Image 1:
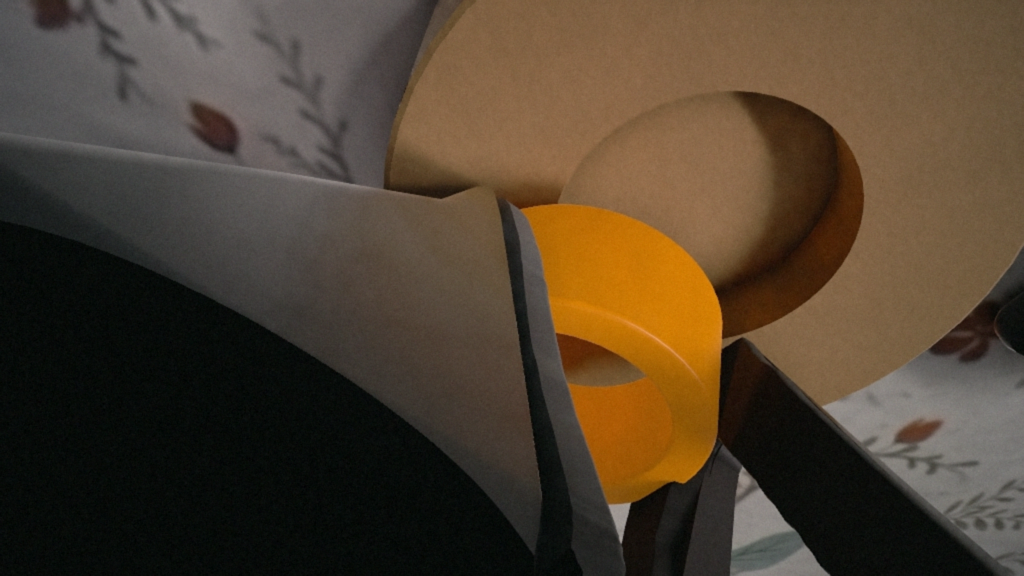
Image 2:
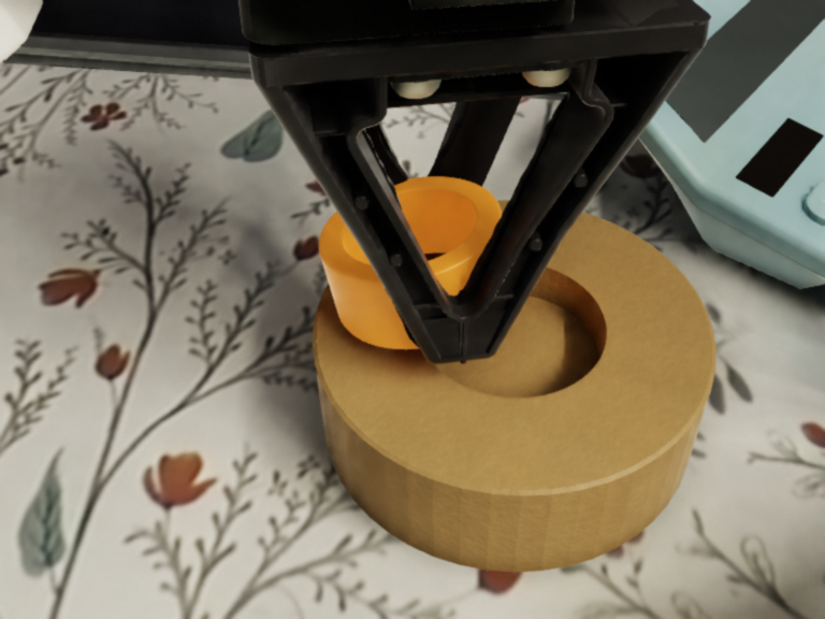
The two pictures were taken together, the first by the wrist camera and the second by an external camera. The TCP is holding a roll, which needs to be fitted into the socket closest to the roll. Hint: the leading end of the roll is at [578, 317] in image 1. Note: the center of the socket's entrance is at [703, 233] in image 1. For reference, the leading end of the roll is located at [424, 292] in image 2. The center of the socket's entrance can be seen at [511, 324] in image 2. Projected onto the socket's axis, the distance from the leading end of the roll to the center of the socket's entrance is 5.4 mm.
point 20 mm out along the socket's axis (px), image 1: [734, 336]
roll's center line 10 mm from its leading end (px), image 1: [565, 369]
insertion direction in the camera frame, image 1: [0.03, -0.64, 0.77]
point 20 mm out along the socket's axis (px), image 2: [517, 257]
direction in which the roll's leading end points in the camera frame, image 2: [0.19, 0.77, 0.60]
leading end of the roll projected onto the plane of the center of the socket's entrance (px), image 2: [424, 309]
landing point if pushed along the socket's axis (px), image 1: [577, 292]
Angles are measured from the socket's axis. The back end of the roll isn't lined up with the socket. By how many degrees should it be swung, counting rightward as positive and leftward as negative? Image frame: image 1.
+12°
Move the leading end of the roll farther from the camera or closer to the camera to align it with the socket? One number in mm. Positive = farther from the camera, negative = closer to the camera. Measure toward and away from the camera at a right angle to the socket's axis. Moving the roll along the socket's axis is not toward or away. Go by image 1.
-6.5
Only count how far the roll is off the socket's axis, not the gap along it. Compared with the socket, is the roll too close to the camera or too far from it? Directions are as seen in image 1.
Too far
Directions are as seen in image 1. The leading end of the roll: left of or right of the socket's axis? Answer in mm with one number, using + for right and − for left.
-18.5
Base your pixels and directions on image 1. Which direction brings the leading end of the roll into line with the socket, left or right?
right
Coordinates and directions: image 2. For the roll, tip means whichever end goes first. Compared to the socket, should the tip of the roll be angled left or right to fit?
Left.
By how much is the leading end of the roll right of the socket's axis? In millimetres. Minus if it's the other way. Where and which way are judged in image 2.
-19.2
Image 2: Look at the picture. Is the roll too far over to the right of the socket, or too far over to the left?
left
